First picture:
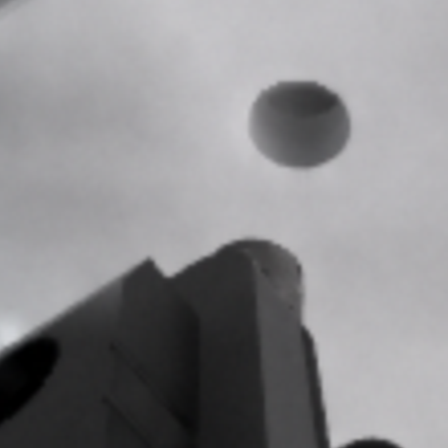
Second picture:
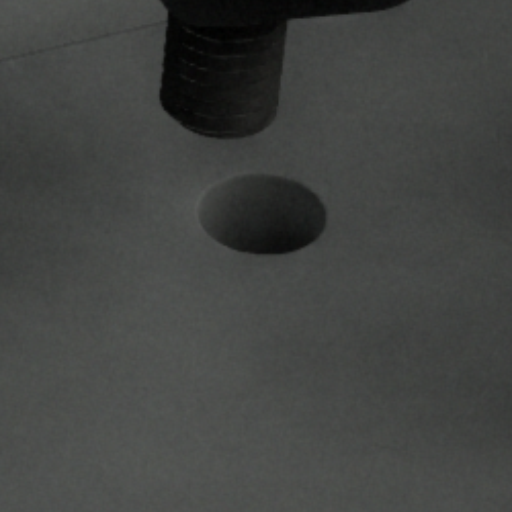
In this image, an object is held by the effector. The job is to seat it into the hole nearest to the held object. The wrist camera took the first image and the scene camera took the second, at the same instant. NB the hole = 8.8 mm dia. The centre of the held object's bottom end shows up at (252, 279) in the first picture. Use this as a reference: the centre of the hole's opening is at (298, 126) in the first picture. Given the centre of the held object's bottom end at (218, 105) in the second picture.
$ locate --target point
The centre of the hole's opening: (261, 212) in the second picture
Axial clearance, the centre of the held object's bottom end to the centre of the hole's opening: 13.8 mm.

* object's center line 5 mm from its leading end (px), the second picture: (224, 47)
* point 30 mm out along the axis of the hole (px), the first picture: (277, 364)
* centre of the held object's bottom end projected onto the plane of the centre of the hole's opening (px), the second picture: (206, 260)
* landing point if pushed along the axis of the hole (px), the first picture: (264, 182)

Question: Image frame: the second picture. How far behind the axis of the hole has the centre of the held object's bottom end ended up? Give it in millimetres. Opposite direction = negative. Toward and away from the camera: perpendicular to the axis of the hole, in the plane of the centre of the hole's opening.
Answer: -5.8

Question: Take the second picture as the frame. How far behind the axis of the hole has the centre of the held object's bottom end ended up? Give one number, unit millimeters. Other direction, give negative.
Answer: -5.8
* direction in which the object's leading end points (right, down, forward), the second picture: [-0.06, 0.81, 0.58]

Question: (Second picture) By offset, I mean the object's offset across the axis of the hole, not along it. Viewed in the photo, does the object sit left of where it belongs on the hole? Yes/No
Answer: Yes

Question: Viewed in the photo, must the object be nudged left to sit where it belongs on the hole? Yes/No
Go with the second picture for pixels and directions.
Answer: No
